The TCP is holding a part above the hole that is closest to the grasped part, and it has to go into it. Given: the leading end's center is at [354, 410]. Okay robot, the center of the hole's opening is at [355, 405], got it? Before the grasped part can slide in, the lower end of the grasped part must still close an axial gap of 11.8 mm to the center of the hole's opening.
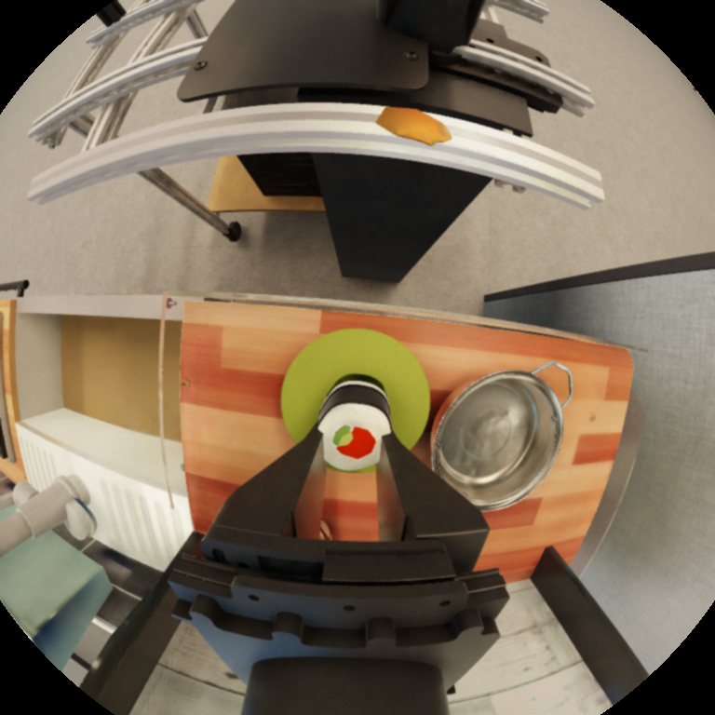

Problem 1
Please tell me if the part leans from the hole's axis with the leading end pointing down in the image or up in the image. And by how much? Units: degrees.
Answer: 10 degrees up

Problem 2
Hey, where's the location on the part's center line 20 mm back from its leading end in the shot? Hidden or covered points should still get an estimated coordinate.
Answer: [353, 429]

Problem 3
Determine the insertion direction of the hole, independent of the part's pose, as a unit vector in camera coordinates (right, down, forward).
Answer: [-0.01, -0.08, 1.00]

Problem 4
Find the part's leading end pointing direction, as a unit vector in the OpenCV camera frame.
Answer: [0.02, -0.26, 0.97]

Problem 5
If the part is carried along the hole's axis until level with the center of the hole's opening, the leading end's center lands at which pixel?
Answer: [354, 404]

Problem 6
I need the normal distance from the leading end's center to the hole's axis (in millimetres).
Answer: 0.5
